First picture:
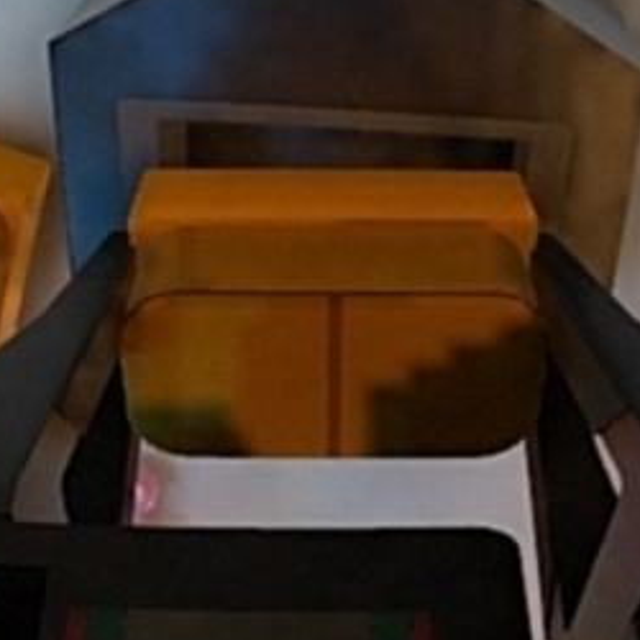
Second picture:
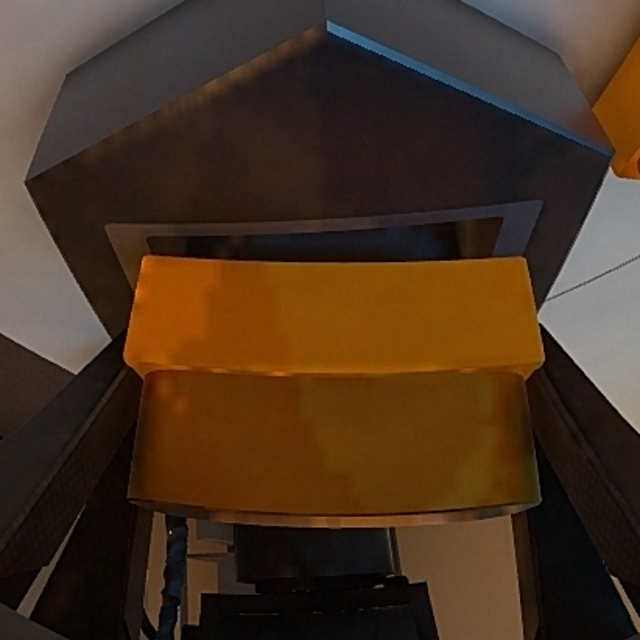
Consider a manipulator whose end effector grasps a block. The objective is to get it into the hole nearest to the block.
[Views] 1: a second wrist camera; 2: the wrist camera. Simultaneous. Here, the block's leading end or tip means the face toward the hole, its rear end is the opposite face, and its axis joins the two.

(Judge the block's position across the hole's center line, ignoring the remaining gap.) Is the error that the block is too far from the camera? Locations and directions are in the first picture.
Yes

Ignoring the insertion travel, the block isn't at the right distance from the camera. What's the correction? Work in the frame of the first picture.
Bring it closer to the camera.

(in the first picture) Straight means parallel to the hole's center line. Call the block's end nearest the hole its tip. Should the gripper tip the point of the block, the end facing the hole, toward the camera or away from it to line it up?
Toward the camera

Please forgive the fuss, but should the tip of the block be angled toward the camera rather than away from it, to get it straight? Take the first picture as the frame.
Yes

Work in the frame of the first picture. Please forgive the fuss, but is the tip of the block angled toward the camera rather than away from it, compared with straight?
No

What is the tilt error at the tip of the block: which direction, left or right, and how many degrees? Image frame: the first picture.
Left, 5°

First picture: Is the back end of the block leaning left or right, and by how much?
Right, 5°
